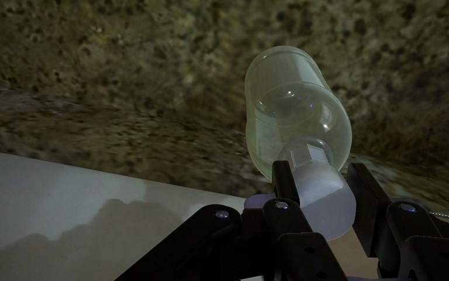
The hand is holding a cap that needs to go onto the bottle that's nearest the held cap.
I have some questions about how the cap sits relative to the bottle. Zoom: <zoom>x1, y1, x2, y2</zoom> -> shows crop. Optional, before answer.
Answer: <zoom>250, 140, 370, 260</zoom>
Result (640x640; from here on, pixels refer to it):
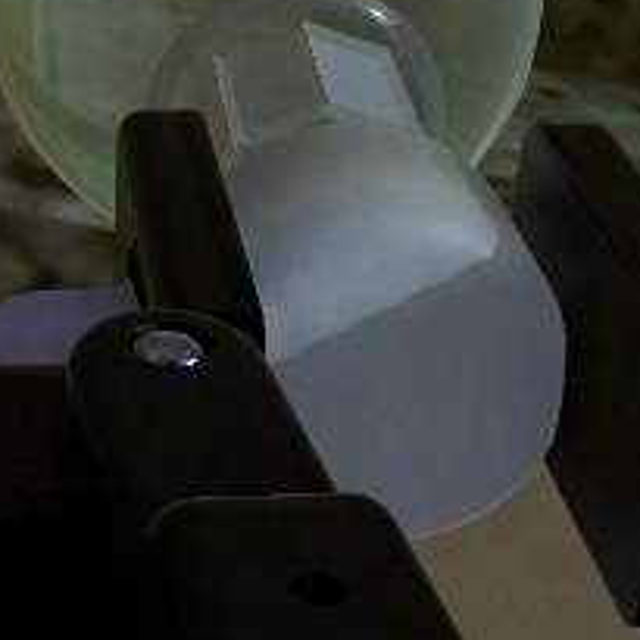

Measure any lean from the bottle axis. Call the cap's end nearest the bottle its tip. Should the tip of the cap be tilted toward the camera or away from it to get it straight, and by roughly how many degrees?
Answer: Toward the camera, 9.3°

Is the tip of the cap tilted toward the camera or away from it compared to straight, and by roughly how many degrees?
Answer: Away from the camera, 9.3°

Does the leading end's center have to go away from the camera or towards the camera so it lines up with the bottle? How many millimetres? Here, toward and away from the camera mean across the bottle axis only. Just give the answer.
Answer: 2 mm away

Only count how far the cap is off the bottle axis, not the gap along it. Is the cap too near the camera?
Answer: Yes

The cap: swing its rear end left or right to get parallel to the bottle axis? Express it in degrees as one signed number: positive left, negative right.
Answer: 2.3

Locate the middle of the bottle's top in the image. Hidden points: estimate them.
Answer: [323, 216]

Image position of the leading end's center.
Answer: [345, 281]

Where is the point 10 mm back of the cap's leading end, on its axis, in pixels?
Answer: [367, 334]

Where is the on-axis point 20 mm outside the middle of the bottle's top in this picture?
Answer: [362, 349]

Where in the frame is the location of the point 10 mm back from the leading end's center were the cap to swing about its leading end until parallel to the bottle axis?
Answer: [367, 353]

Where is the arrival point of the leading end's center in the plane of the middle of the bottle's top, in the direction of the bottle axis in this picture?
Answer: [321, 200]
